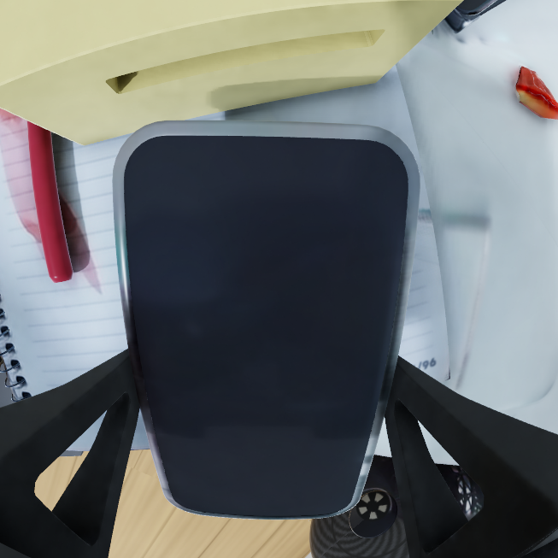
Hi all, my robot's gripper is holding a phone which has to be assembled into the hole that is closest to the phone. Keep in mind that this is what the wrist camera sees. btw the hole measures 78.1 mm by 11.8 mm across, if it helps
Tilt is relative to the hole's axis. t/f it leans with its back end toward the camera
false
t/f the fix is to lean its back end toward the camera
true
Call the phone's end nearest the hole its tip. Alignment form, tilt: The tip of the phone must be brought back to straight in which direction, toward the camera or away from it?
The tip must be brought back 9° away from the camera.
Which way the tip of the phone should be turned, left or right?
It should be turned to the left.
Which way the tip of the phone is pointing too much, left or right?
It points too much to the right.
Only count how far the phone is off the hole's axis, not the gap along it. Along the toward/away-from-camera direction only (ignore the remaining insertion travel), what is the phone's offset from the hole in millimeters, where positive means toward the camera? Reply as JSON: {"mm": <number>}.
{"mm": 4.6}
